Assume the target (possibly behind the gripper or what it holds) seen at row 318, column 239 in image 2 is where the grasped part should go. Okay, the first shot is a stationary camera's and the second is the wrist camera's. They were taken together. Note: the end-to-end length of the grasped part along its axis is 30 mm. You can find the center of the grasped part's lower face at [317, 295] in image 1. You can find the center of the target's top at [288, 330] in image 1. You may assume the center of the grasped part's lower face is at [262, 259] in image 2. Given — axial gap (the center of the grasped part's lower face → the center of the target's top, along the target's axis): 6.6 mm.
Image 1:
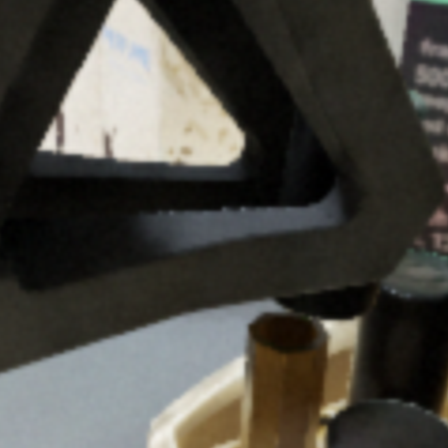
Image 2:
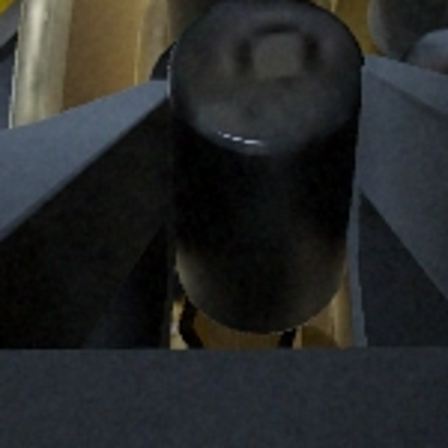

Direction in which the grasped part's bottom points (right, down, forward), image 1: [-0.05, 0.85, 0.53]
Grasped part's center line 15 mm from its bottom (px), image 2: [265, 168]
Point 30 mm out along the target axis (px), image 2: [230, 168]
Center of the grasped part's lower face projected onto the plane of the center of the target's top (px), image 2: [263, 289]
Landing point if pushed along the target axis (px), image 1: [313, 334]

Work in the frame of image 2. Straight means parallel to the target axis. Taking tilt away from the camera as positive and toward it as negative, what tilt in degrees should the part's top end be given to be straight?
-6°

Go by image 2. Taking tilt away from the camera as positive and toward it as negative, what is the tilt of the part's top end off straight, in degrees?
+6°

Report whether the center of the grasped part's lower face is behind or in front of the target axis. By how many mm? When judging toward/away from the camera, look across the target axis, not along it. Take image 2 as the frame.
3 mm behind

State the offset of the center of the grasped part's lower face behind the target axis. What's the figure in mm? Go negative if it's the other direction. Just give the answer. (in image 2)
3

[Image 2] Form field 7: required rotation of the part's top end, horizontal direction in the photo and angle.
Left, 2°

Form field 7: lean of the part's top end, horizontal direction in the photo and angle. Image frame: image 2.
Right, 2°

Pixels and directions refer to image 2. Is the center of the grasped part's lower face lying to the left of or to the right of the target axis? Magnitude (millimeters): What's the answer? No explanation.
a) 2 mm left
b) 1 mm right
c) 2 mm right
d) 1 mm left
c
